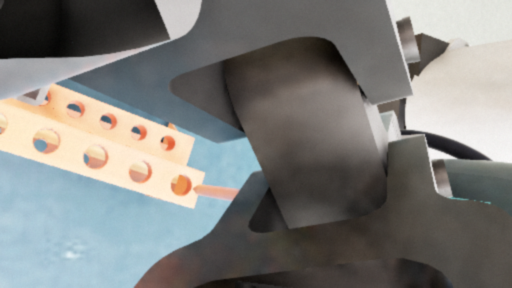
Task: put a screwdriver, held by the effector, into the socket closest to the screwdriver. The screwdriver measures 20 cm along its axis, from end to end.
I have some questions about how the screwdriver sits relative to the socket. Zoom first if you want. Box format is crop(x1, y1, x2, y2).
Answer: crop(130, 130, 230, 230)
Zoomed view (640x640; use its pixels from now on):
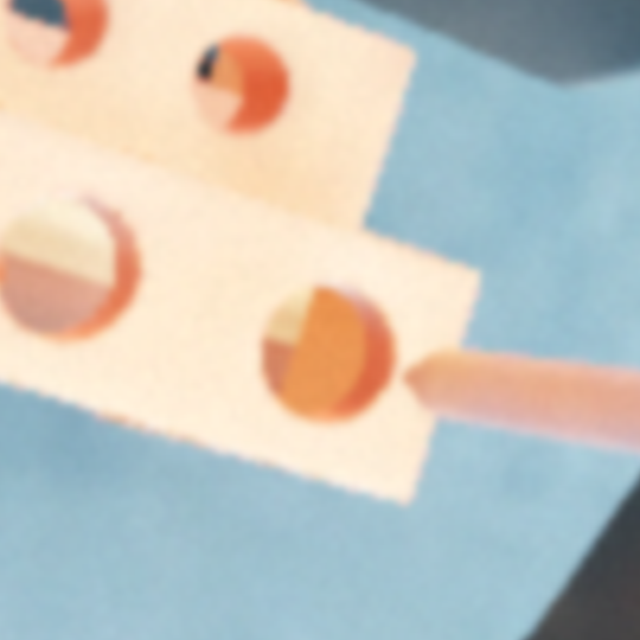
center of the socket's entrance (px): [329, 352]
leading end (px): [414, 378]
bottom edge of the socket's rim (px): [317, 421]
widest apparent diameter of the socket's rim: 139 px
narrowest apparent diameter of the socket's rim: 130 px
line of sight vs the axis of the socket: 19.9°
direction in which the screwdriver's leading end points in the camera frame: [-0.43, 0.04, 0.90]
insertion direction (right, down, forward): [-0.49, 0.03, 0.87]
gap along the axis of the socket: 16.5 mm
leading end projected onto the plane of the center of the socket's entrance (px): [347, 366]
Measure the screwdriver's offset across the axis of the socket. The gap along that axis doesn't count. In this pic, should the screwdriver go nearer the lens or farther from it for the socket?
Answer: Nearer
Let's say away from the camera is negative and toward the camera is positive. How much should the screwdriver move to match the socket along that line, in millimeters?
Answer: +2.0 mm
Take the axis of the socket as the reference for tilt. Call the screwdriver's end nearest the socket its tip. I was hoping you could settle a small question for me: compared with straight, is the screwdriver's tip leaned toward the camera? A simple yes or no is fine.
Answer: No
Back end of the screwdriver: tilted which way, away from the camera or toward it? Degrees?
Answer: Toward the camera, 3.7°
